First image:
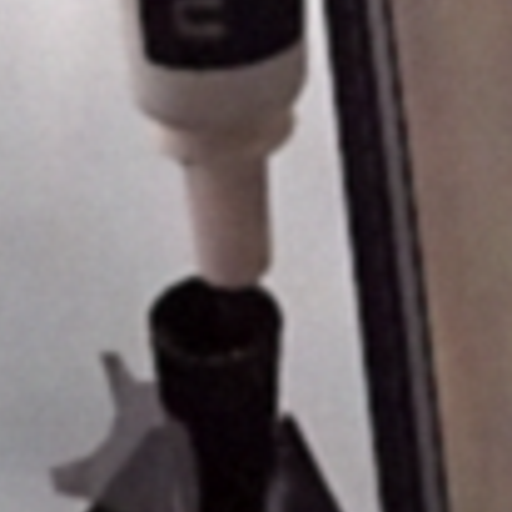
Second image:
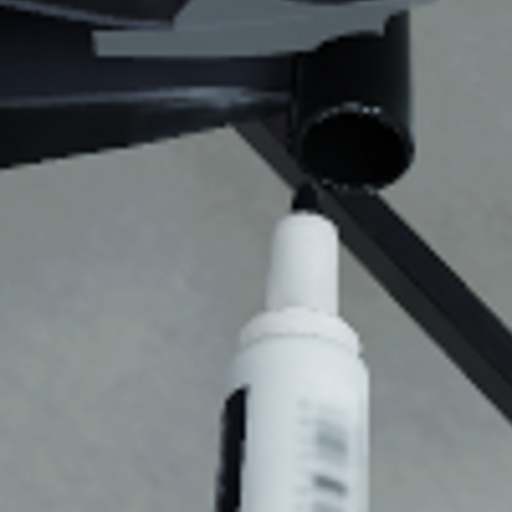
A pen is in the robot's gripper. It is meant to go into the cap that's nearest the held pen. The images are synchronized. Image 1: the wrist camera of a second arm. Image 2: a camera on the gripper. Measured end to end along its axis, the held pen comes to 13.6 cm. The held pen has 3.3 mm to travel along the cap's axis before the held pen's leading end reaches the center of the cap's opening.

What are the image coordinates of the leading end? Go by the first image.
(239, 323)
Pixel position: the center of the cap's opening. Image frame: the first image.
(214, 316)
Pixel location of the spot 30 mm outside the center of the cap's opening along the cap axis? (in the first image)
(207, 57)
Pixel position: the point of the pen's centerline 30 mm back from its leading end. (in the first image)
(215, 48)
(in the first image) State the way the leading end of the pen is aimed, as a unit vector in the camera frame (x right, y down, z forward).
[0.00, 0.85, 0.53]
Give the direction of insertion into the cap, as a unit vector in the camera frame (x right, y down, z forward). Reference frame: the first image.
[-0.05, 0.85, 0.52]
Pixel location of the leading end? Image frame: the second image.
(307, 183)
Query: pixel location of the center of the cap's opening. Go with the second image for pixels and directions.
(352, 152)
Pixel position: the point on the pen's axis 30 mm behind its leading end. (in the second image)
(296, 402)
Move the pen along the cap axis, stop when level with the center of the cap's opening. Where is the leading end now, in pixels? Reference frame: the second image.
(308, 160)
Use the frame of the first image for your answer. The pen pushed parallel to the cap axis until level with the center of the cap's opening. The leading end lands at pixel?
(240, 346)
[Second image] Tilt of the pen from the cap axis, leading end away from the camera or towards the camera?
Away
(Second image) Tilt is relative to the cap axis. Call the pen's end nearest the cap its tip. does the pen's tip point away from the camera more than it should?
yes
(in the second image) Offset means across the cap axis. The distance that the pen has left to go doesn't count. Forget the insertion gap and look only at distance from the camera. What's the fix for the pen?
Move it toward the camera.
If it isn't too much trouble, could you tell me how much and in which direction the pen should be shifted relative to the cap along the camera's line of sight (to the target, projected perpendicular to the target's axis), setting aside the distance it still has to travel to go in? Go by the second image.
1.9 mm toward the camera
